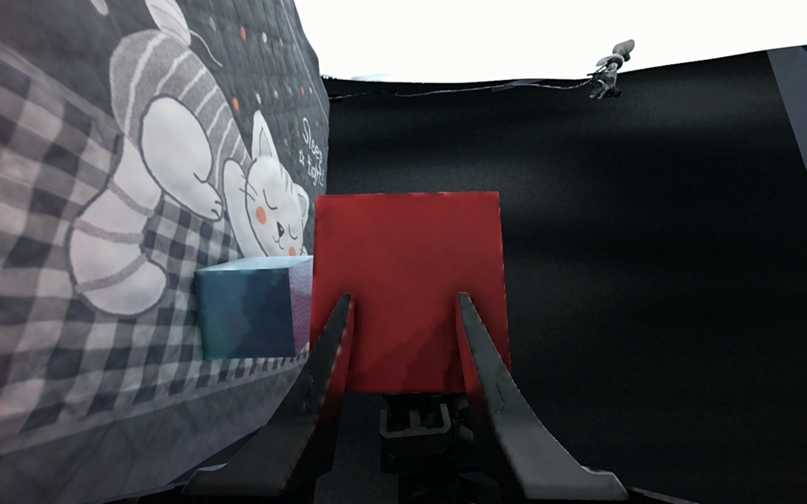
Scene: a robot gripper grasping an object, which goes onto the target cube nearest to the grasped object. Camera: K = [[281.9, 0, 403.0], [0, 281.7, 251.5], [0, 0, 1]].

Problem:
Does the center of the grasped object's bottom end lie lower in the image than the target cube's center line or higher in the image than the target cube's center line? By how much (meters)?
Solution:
Higher, 0.005 m

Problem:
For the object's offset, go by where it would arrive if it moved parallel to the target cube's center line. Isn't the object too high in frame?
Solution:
Yes

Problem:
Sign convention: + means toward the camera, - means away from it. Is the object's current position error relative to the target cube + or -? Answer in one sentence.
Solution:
The error is +.

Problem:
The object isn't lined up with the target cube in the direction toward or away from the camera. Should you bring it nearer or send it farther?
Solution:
Farther

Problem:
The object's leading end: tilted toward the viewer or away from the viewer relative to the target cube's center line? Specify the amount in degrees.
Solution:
0°

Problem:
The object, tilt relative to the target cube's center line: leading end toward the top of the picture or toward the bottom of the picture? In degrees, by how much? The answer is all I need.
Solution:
Up, 1°

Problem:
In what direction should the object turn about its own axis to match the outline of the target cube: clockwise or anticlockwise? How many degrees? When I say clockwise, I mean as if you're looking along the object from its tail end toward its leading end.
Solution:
Anticlockwise, 18°

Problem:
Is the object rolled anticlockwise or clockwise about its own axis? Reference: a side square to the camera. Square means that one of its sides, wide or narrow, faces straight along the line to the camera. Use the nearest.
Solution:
Clockwise
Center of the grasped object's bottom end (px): (335, 292)
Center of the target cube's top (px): (308, 300)
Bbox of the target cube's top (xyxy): [288, 255, 322, 357]
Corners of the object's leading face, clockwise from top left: (315, 194), (352, 237), (349, 356), (305, 393)
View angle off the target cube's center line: 71°
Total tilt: 1°
